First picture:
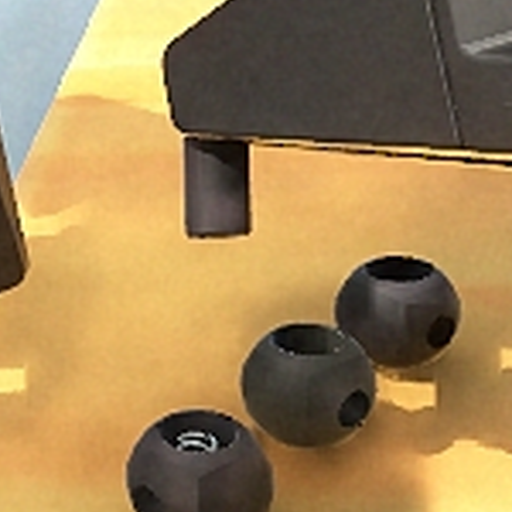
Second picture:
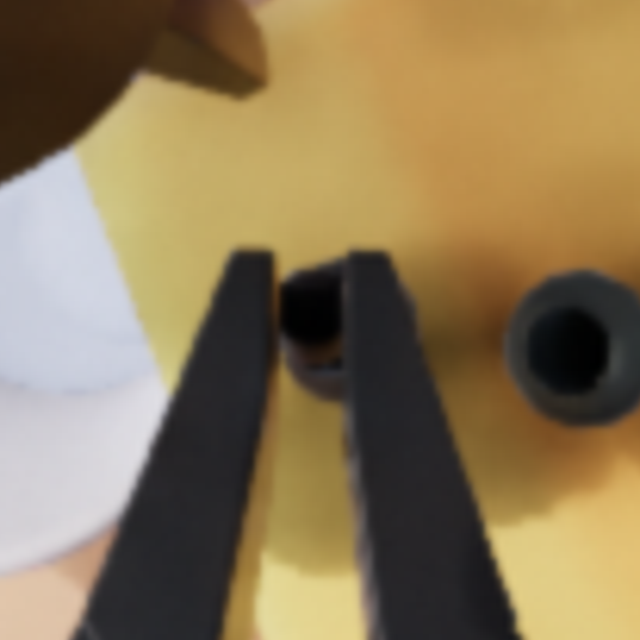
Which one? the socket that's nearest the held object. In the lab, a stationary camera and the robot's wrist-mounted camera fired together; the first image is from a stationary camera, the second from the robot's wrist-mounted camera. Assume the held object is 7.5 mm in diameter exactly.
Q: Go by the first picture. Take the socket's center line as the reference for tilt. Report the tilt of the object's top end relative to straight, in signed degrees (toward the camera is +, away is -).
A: -25°
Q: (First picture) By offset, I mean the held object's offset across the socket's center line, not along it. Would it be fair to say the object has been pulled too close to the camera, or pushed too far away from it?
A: pushed
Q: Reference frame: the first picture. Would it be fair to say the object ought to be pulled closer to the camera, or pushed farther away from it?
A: pulled
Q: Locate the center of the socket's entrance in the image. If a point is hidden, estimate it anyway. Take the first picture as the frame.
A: (198, 430)
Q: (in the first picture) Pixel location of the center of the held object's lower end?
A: (218, 236)
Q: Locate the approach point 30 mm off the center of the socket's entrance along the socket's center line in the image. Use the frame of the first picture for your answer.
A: (193, 202)
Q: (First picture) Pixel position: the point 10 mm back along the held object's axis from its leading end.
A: (215, 154)
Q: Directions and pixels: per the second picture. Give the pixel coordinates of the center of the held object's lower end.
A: (315, 328)
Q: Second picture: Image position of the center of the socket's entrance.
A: (325, 332)
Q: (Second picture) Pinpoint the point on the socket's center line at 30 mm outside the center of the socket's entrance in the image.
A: (207, 342)
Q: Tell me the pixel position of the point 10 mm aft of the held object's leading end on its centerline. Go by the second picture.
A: (313, 310)
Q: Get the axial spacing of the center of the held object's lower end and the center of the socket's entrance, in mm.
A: 22.5 mm
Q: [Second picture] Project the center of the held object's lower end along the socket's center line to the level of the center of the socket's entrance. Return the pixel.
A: (392, 323)
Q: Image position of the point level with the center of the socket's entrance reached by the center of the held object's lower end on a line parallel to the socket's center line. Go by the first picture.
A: (220, 398)
